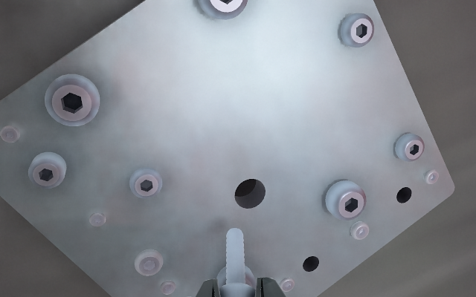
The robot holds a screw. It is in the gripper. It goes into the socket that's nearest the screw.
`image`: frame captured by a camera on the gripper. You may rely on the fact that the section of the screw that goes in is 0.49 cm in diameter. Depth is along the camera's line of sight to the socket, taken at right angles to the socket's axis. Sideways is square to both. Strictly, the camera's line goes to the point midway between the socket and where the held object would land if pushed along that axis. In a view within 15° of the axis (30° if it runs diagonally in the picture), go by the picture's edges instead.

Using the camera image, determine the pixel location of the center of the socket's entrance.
(250, 193)

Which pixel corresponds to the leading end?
(234, 233)

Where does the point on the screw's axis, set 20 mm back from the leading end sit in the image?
(235, 287)

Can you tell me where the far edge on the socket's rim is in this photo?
(257, 205)

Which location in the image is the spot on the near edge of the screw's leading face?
(230, 227)

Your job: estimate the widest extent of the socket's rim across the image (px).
32 px

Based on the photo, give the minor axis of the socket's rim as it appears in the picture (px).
28 px

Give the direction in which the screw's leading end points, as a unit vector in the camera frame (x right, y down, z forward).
[-0.02, -0.48, 0.88]

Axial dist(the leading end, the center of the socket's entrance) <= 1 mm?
No

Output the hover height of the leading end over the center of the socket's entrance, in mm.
8.9 mm

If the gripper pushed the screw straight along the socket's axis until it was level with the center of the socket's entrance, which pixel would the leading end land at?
(226, 219)

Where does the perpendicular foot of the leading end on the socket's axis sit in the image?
(259, 206)

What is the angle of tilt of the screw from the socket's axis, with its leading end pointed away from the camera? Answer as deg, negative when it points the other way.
-2

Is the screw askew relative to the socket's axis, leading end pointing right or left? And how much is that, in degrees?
Right, 18 degrees

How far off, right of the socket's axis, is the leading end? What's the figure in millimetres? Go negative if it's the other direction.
-10.3

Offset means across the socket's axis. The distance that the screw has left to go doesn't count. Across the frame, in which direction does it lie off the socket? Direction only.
left

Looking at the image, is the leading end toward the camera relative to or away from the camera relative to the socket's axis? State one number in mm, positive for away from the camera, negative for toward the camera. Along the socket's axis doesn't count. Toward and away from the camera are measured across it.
3.0

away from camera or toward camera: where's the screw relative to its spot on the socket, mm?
away from camera, 3.0 mm
